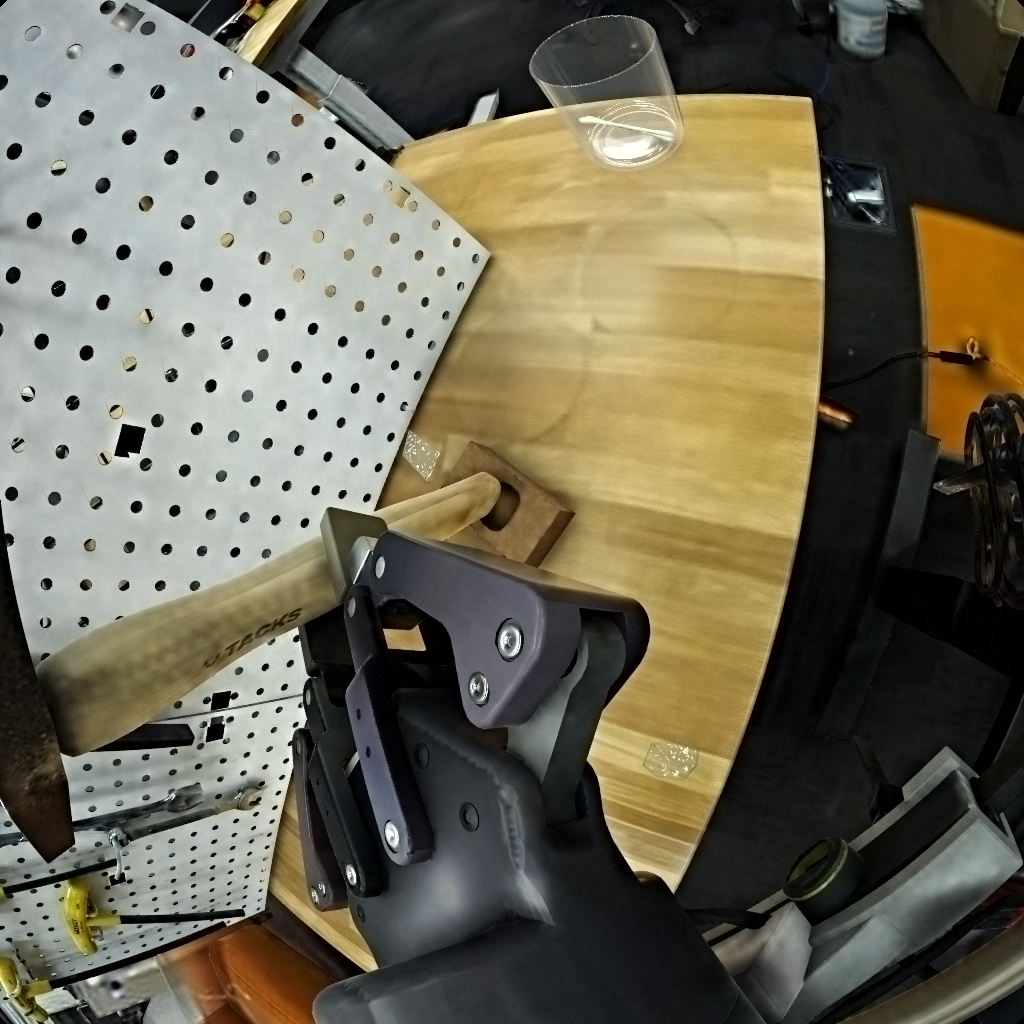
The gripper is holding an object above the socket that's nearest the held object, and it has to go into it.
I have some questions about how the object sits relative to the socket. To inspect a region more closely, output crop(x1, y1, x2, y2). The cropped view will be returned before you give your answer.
crop(350, 410, 590, 650)
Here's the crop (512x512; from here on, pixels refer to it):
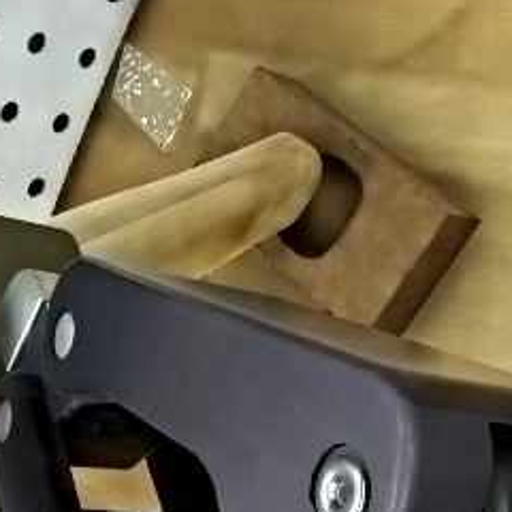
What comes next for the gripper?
Tilt the object's rear end 13° toward the top of the picture and 14° away from the viewer, pivoting on its leading end. Shift the object 5 mm toward the bottom of the picture and 6 mm toward the viewer. Then guide it straight in.
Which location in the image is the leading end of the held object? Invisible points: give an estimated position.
(282, 180)
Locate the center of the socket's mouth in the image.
(317, 206)
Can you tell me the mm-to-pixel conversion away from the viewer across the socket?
3.0
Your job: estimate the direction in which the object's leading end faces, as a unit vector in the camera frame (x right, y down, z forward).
[0.28, -0.19, 0.94]
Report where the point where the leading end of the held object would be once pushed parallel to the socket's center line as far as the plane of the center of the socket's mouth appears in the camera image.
(304, 184)
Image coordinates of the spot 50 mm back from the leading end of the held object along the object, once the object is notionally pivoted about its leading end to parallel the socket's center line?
(175, 159)
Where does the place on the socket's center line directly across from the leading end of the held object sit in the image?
(296, 202)
